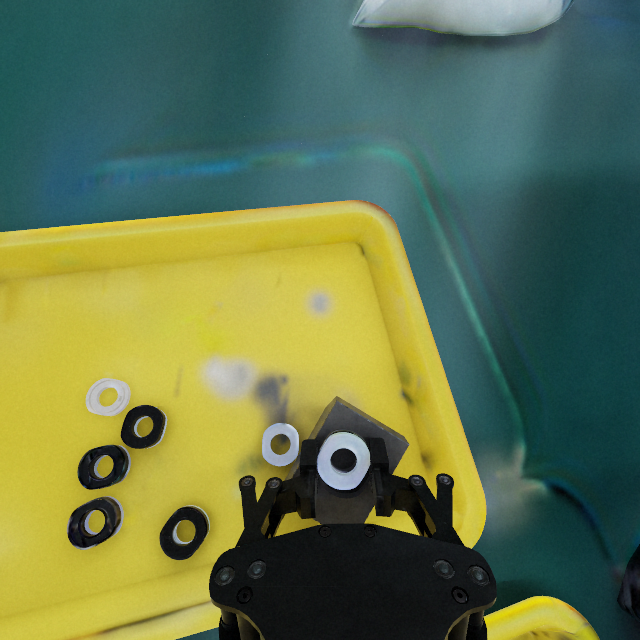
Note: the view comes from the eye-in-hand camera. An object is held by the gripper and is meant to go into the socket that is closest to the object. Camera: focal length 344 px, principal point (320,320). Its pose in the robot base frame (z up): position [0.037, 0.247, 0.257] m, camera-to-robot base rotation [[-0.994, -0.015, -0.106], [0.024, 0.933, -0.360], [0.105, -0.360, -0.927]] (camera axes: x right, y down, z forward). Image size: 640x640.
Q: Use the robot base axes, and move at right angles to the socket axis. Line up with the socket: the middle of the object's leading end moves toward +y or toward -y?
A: +y
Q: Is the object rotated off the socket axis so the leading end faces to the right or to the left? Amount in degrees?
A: Left, 1°
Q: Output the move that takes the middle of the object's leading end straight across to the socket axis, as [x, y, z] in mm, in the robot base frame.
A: [-1.4, 8.1, -2.4]
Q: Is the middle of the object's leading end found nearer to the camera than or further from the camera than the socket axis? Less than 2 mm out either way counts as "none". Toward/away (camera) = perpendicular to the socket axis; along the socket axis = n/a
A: Nearer
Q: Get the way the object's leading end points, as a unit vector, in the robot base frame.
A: [-0.14, -0.31, -0.94]
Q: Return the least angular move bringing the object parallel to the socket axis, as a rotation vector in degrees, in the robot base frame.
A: [0, 1, 0]
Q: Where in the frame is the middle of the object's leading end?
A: (343,455)
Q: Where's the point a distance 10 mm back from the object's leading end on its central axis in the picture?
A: (343,462)
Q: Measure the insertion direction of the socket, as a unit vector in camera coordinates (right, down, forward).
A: [0.05, 0.06, 1.00]
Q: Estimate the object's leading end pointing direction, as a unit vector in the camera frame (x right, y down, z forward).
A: [0.04, 0.05, 1.00]
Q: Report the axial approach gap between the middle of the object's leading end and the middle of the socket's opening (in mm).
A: 4 mm
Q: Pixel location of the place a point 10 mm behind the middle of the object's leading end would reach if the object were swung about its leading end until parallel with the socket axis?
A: (343,462)
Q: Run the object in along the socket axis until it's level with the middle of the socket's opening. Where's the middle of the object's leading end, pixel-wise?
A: (343,452)
